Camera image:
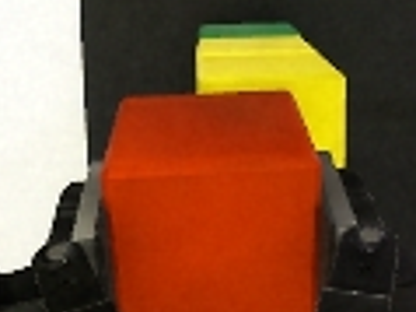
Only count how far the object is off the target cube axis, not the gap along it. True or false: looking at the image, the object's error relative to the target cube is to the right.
False
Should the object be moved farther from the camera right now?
Yes
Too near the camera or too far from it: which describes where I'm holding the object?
Too near the camera.
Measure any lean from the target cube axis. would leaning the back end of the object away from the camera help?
no
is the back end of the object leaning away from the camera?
yes
